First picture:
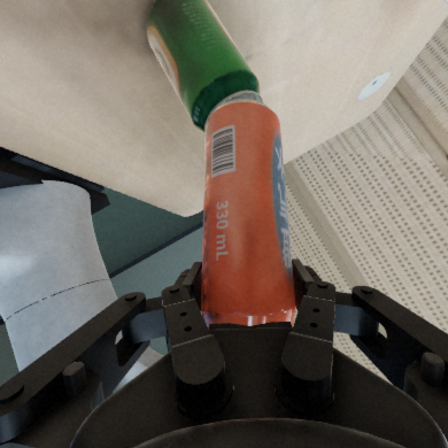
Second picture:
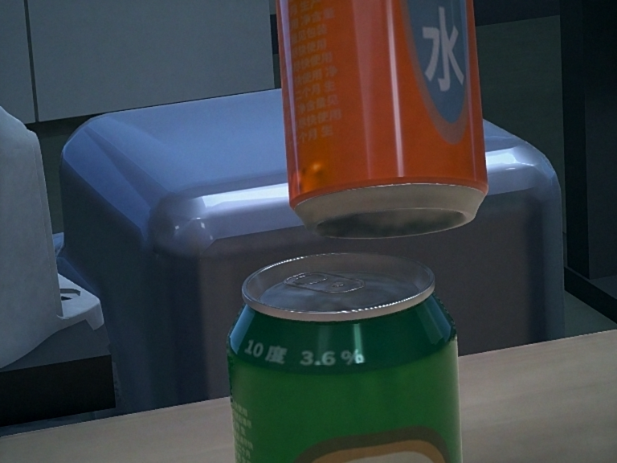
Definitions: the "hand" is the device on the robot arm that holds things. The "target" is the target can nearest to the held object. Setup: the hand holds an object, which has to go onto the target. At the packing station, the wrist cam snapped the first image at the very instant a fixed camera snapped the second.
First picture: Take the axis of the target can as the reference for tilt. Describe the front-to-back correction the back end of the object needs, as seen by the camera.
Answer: Leaning away from the camera
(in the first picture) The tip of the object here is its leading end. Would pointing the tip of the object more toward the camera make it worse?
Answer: No
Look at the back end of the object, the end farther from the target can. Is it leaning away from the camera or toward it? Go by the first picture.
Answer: Toward it
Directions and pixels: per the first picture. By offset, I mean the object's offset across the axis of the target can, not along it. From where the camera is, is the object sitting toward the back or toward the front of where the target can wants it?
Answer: front
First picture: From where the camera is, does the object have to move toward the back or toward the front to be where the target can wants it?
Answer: back
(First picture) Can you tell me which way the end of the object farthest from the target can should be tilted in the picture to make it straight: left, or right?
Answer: Right
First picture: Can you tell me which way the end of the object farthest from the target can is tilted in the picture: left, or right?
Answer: Left
